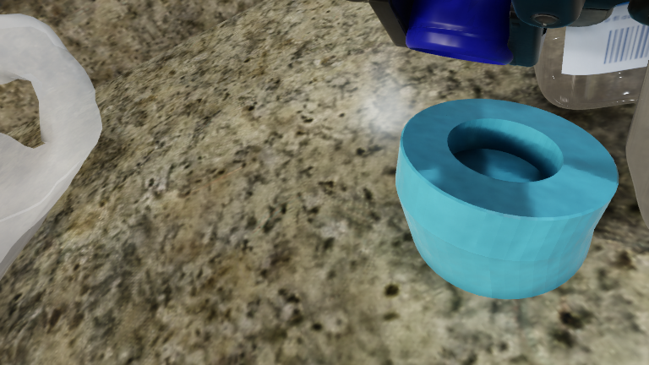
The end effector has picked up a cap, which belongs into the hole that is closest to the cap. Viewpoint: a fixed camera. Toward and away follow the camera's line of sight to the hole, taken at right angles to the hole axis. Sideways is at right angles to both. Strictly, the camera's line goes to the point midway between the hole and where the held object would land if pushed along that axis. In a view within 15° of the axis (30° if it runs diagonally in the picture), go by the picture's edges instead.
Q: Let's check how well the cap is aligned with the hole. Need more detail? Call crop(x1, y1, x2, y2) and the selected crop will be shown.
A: crop(250, 0, 610, 360)
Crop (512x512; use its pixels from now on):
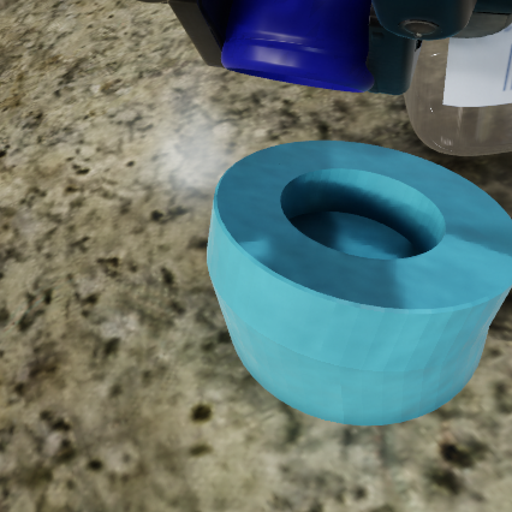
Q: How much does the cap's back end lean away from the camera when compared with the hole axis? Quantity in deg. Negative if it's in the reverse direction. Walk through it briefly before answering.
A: If it were straight, the cap would be seen about 68° from end-on
It's seen about 93° from end-on
Its back end leans 93 - 68 = 25° away from the camera, so its leading end points toward the camera
=> +25
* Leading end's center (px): (292, 80)
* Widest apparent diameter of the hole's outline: 168 px
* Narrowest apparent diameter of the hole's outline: 85 px
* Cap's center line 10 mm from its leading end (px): (306, 28)
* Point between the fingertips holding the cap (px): (314, 34)
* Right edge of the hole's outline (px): (445, 226)
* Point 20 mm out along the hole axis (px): (385, 132)
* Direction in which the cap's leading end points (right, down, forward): [-0.17, 0.94, 0.29]
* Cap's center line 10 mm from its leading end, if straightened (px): (302, 30)
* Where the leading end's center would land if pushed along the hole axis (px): (267, 204)
